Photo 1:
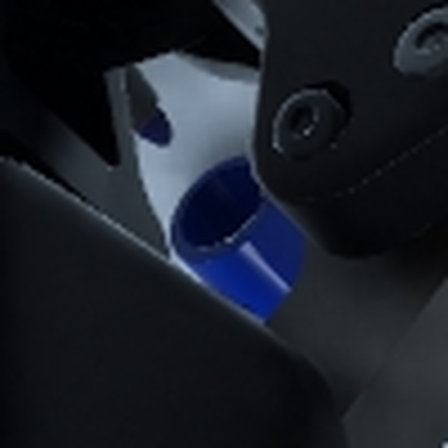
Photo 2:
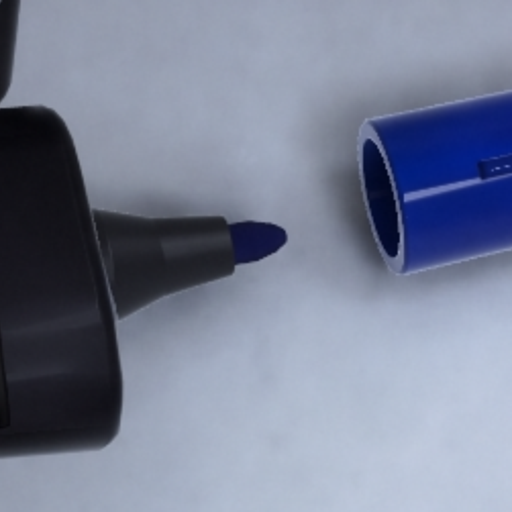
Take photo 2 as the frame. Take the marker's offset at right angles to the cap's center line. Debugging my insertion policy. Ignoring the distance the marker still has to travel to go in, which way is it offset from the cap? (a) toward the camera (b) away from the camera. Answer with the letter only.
b
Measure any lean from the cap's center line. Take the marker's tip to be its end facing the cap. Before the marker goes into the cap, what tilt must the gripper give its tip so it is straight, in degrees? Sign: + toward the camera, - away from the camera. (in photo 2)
+4°
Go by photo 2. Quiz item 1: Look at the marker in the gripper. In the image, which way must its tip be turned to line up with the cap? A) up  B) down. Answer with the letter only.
A
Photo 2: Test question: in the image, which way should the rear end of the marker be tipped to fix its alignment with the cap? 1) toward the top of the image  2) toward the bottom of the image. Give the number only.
2
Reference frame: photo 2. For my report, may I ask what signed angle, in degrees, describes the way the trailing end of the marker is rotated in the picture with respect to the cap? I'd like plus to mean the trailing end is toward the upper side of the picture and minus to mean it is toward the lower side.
+3°
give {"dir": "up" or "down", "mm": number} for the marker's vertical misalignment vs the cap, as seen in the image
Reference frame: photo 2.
{"dir": "down", "mm": 1.8}
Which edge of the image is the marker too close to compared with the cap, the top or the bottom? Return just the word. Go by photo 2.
bottom
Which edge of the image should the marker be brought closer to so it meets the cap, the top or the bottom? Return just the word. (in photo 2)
top
